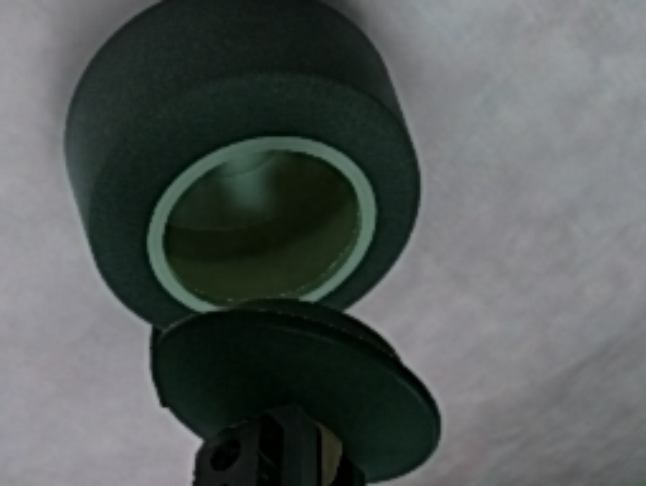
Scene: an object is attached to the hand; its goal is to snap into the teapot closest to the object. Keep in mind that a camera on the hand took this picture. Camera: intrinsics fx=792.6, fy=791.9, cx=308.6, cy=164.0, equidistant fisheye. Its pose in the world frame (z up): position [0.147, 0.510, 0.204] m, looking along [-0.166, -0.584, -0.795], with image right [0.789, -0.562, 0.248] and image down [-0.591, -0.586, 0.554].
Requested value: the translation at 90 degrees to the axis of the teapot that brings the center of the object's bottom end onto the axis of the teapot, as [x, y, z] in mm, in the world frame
[0.1, 0.1, 0.0]
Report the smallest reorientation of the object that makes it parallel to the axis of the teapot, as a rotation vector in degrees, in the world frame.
[11, 27, 0]
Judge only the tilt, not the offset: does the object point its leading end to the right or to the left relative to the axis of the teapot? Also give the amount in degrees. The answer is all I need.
right, 30°
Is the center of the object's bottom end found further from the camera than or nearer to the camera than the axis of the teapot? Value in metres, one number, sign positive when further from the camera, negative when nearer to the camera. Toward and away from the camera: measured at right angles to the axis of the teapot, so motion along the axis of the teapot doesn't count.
0.0001
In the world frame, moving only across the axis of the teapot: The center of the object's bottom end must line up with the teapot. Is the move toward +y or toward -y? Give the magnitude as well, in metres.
+y, 0.0001 m
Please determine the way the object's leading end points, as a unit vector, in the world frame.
[0.46, -0.19, -0.87]
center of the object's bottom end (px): (306, 362)
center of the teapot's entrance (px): (264, 236)
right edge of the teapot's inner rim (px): (361, 204)
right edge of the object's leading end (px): (405, 370)
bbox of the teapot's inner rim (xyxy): [163, 150, 362, 309]
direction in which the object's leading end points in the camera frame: [0.25, -0.64, 0.73]
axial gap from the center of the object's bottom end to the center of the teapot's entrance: 0.0422 m
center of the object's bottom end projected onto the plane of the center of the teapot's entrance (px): (264, 236)
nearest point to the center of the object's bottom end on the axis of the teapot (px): (306, 361)
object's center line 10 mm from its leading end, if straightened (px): (319, 398)
